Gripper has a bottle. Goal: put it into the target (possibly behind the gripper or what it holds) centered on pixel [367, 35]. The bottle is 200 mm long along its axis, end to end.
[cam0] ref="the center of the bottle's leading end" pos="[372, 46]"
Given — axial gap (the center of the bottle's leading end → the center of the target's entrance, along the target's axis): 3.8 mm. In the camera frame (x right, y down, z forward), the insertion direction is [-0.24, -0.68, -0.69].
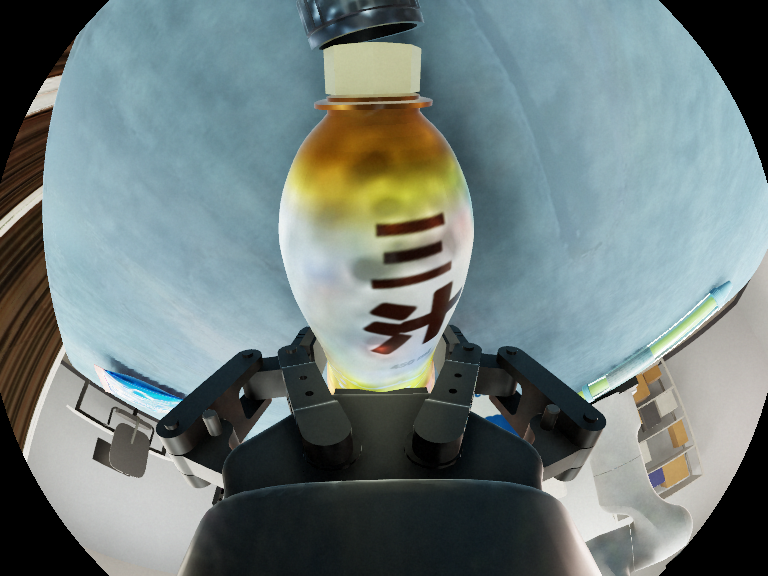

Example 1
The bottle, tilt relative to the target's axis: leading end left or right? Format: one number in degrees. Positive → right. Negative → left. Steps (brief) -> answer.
Leading end at [372, 46]
50 mm back along its center line: [375, 205]
If it were straight, that would be at [412, 201]
The difference has a component of 36.4 px left
At about 3.07 px/mm, that's 36.4 / 3.07 = 11.9 mm
Its back end leans asin(11.9 / 50) = 14° that way, so its leading end points right
So: 14
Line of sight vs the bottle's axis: 84 degrees
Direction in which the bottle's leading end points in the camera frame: [0.00, -0.71, -0.70]
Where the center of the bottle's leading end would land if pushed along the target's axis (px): [368, 34]
